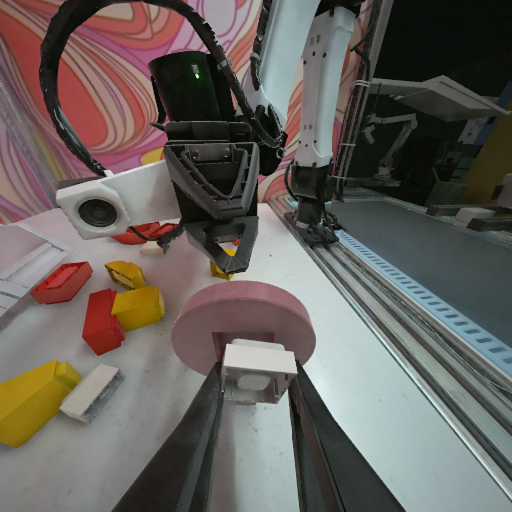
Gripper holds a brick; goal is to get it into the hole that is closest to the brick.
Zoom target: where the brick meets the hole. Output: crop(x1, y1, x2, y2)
crop(170, 300, 320, 450)
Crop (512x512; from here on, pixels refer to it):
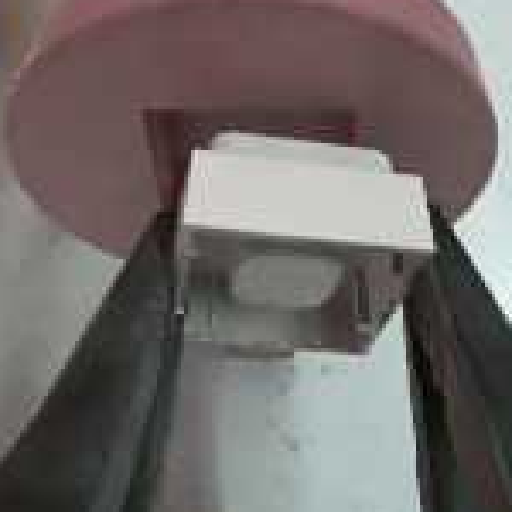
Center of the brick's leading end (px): [285, 191]
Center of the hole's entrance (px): [251, 170]
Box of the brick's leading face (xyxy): [186, 127, 396, 244]
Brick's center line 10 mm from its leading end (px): [285, 263]
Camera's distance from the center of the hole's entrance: 11.3 cm
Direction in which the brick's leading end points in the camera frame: [-0.01, -0.52, 0.86]
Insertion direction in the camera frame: [0.00, -0.53, 0.85]
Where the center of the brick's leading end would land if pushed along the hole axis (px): [285, 155]
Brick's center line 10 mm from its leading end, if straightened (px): [284, 263]
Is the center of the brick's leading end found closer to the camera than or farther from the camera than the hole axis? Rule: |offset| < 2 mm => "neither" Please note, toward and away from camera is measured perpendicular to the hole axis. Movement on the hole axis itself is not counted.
Closer
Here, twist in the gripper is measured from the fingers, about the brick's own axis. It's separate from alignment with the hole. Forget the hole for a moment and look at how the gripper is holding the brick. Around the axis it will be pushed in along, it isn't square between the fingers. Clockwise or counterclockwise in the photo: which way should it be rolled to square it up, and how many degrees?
counterclockwise, 12 degrees
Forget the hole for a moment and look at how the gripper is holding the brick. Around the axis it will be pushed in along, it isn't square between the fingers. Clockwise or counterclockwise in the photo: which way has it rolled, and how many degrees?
clockwise, 12 degrees
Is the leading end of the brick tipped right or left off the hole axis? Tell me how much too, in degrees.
0°
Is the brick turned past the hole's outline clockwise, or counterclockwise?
clockwise
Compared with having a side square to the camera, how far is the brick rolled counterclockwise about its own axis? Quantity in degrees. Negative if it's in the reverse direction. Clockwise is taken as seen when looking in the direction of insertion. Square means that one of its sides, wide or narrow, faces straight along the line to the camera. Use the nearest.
-12
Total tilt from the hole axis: 1°
